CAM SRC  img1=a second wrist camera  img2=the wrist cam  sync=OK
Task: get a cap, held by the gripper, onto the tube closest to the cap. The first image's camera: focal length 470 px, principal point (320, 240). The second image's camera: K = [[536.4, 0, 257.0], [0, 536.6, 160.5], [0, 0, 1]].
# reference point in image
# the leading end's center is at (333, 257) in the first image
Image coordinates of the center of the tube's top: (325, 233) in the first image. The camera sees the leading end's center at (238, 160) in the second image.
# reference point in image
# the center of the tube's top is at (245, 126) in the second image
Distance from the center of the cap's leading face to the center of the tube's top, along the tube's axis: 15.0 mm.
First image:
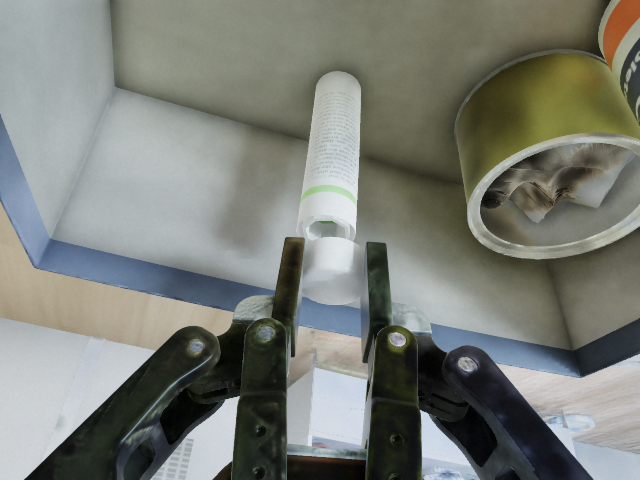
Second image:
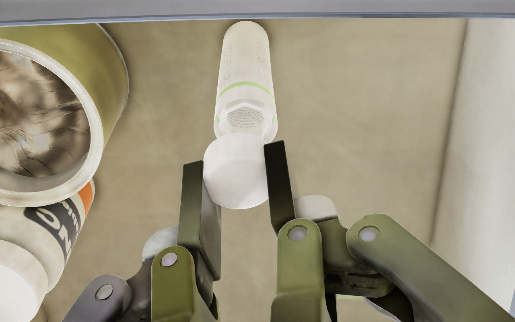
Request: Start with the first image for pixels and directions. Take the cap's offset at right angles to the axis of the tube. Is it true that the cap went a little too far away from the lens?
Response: No
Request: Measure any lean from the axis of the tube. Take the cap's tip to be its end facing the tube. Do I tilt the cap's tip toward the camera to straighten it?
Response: Yes.
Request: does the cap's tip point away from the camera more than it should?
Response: yes
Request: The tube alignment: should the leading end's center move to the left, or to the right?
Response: Left
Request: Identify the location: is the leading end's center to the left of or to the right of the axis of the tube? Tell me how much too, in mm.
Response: 3.8 mm right
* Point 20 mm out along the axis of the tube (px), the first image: (322, 275)
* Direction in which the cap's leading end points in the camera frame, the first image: [0.08, -0.74, 0.67]
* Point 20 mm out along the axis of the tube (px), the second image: (245, 154)
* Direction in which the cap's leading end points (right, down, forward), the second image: [-0.05, -0.59, 0.80]
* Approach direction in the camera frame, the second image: [-0.01, -0.52, 0.85]
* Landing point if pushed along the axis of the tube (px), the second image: (239, 139)
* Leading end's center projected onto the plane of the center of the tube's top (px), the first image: (335, 226)
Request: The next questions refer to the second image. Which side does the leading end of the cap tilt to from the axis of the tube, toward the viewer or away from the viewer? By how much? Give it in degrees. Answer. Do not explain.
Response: 5 deg toward
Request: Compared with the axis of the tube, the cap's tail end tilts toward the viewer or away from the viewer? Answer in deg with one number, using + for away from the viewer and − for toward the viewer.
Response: 5
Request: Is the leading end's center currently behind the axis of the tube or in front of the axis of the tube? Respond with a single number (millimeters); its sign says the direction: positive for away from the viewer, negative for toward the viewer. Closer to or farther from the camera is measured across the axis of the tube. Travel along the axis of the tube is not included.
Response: 5.5
